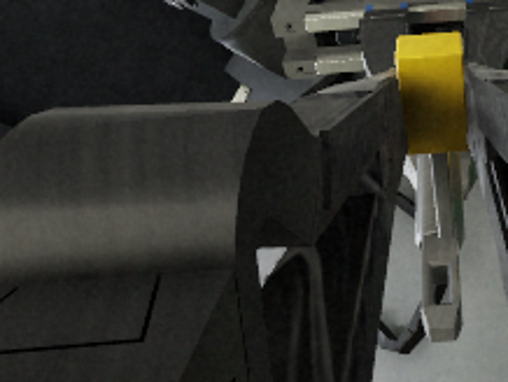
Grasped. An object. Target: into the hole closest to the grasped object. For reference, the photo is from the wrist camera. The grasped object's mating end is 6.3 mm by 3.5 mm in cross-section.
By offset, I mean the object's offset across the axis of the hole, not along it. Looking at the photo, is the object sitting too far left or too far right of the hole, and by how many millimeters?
Too far right, 2.9 mm
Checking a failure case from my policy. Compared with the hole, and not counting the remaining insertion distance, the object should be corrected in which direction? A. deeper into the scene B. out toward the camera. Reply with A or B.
A
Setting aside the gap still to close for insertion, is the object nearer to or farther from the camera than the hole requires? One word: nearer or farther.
nearer
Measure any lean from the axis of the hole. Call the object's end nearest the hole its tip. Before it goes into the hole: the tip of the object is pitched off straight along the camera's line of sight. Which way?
Toward the lens
